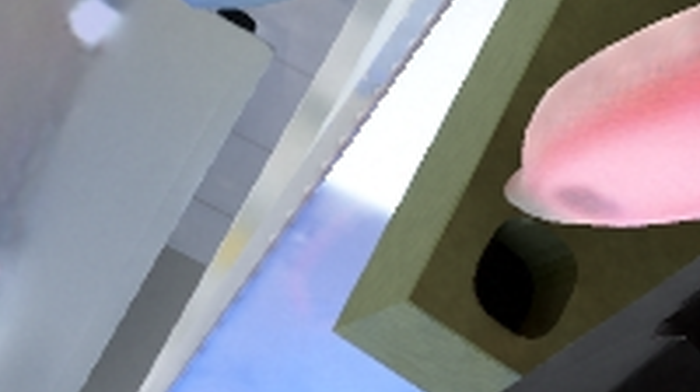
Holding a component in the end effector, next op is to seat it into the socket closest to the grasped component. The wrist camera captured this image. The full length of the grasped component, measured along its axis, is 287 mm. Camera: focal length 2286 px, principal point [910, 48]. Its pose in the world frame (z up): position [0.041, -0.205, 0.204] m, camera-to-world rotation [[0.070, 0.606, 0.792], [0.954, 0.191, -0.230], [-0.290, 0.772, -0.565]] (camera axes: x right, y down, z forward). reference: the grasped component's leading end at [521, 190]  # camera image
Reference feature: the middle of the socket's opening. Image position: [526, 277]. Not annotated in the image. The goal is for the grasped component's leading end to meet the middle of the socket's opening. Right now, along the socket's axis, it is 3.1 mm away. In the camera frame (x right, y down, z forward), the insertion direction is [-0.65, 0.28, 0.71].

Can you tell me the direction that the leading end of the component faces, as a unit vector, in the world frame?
[0.71, -0.69, -0.12]
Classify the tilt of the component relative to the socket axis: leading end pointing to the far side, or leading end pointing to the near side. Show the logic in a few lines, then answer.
Leading end at [521, 190]
30 mm back along its center line: [639, 148]
If it were straight, that would be at [659, 129]
The difference has a component of 24.8 px to the near side
At about 6.97 px/mm, that's 24.8 / 6.97 = 3.6 mm
Its rear end leans asin(3.6 / 30) = 7° that way, so its leading end points to the far side
Answer: far side
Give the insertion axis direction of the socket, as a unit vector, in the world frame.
[0.68, -0.73, 0.00]
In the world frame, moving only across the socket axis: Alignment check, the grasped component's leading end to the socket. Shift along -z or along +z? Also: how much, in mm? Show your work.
Move toward the bottom of the picture ≈ 10.1 mm, along [0.58, 0.54, 0.61]
Move to the far side ≈ -2.1 mm, along [0.44, 0.42, -0.79]
z: 10.1 × 0.61 + -2.1 × -0.79 = 7.8 mm
Answer: 7.8 mm +z
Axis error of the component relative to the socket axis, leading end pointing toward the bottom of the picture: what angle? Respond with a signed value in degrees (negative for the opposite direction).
-2
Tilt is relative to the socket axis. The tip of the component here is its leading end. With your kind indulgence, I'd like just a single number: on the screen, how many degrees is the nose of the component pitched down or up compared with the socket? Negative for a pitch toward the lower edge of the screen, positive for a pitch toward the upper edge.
+2°
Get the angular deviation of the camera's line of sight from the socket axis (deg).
34
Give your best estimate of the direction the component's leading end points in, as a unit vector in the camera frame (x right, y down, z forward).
[-0.58, 0.21, 0.79]
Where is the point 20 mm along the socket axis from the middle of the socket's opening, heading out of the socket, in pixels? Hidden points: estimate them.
[615, 242]
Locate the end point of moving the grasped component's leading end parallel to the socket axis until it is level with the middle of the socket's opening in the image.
[508, 196]
